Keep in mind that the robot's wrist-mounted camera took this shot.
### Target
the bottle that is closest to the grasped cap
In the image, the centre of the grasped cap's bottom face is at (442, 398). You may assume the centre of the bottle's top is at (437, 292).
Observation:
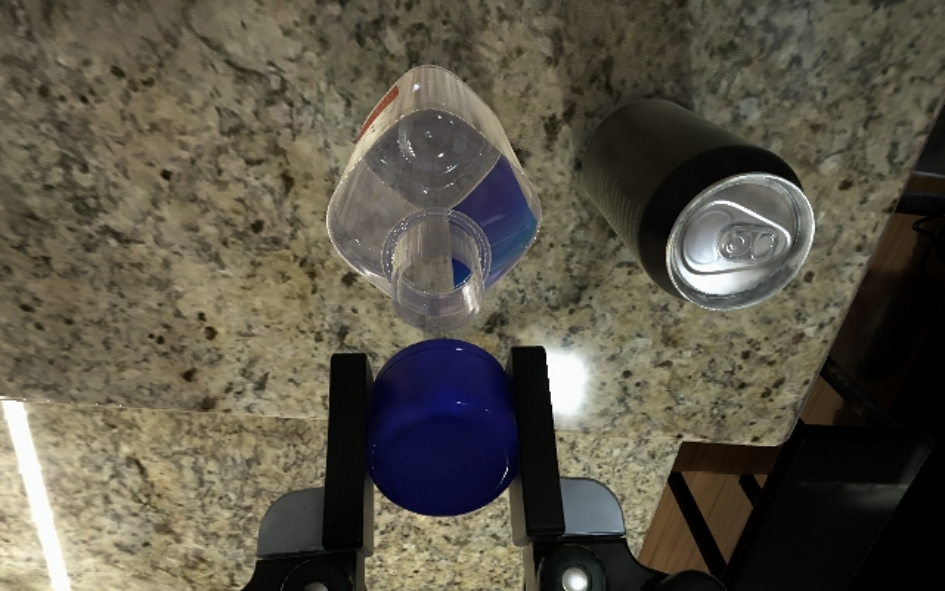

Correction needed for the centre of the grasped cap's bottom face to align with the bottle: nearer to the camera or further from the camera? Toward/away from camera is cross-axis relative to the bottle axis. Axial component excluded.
nearer
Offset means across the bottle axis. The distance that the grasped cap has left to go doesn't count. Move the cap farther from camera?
No
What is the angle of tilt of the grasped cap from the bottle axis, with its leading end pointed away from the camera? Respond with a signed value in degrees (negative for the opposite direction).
+2
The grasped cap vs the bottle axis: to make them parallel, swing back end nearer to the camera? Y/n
no
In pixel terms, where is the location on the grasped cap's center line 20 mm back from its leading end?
(444, 458)
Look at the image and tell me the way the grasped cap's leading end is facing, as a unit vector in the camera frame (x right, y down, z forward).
[-0.07, -0.43, 0.90]
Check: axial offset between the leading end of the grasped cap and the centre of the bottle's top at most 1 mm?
no
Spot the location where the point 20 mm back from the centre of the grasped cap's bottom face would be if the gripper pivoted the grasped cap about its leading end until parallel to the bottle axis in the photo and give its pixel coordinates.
(444, 461)
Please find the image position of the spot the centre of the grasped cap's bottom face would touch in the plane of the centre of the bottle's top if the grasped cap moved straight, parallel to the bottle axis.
(439, 323)
